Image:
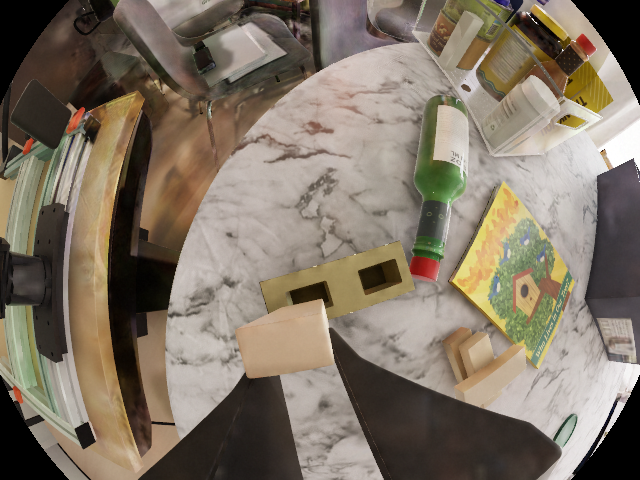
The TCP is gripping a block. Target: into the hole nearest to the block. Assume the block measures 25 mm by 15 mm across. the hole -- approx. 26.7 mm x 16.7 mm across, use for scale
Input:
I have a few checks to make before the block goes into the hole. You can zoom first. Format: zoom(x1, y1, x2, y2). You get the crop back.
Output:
zoom(240, 250, 370, 380)
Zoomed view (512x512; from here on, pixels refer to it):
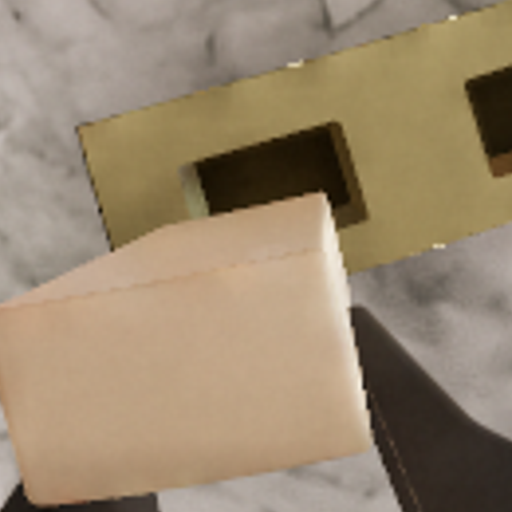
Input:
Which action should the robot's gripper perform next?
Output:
Tilt the block's rear end 3° to the right, pivoting on its leading end. Turn it 3° anticlockwise, as seen from its rear end. Shift the block 3 mm to the right and 9 mm toward the top of the picture. Then push it straight in.
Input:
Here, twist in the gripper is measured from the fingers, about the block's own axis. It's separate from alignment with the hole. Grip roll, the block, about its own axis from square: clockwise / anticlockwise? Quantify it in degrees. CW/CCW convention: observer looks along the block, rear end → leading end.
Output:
Clockwise, 6°
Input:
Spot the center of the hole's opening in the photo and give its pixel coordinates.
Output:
[273, 194]
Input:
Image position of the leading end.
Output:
[253, 259]
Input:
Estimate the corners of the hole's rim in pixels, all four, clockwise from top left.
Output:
[175, 166], [340, 118], [370, 219], [206, 267]
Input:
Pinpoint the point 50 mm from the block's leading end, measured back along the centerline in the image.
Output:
[212, 322]
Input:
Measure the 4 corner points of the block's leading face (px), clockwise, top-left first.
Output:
[158, 227], [325, 190], [348, 289], [182, 324]
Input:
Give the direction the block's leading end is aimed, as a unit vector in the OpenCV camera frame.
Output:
[0.01, 0.19, 0.98]
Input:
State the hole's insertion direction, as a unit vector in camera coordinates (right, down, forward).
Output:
[-0.05, 0.17, 0.98]
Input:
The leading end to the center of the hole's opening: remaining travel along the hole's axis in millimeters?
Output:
Can't tell exactly from nearly end-on: probably 2 to 17 mm. A look from the side would settle it.
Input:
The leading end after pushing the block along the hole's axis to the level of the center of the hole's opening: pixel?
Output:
[254, 250]
